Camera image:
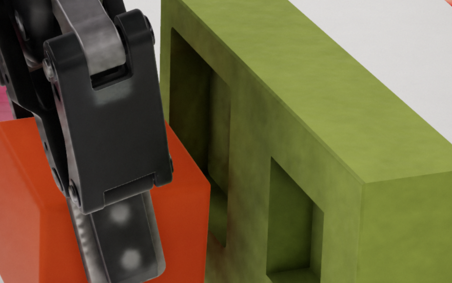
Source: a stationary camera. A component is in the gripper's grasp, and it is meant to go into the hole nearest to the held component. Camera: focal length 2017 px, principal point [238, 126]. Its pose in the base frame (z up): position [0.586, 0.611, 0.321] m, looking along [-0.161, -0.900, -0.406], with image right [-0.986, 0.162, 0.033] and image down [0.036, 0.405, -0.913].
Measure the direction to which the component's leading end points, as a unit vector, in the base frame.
[-0.98, -0.22, 0.01]
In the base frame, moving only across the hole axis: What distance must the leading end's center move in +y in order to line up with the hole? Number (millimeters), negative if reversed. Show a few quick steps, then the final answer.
Move down in the image ≈ -21.7 mm, along [-0.09, 0.44, -0.89]
Move away from the camera ≈ -1.1 mm, along [0.18, -0.87, -0.45]
y: -21.7 × 0.44 + -1.1 × -0.87 = -8.6 mm
Answer: -8.6
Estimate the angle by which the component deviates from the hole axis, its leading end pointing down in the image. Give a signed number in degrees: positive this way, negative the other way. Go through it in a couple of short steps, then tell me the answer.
Leading end at [178, 212]
30 mm back along its center line: [81, 227]
If it were straight, that would be at [80, 226]
The difference has a component of 1.4 px down in the image
At about 3.46 px/mm, that's 1.4 / 3.46 = 0.4 mm
Its back end leans asin(0.4 / 30) = 1° that way, so its leading end points up in the image
Answer: -1
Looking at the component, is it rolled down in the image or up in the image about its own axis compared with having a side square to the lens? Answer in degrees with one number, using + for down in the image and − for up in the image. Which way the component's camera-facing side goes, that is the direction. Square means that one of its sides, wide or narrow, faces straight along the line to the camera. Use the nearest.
34
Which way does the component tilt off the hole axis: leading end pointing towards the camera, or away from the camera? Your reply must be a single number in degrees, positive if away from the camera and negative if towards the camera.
0
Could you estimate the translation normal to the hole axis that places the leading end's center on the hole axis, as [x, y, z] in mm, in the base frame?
[1.8, -8.6, 19.9]
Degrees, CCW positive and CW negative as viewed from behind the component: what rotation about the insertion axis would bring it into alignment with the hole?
6°
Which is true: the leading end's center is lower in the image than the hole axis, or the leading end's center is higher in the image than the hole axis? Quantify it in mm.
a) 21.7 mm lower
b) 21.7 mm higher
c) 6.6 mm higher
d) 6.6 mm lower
a
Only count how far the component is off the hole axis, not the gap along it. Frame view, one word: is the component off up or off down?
down
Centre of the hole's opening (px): [197, 135]
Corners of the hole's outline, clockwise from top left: [170, 25], [231, 88], [226, 250], [167, 178]
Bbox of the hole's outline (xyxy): [167, 25, 231, 250]
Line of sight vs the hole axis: 71°
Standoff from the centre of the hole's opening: 8.9 mm
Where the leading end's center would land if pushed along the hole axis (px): [206, 208]
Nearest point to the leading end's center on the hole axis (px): [169, 139]
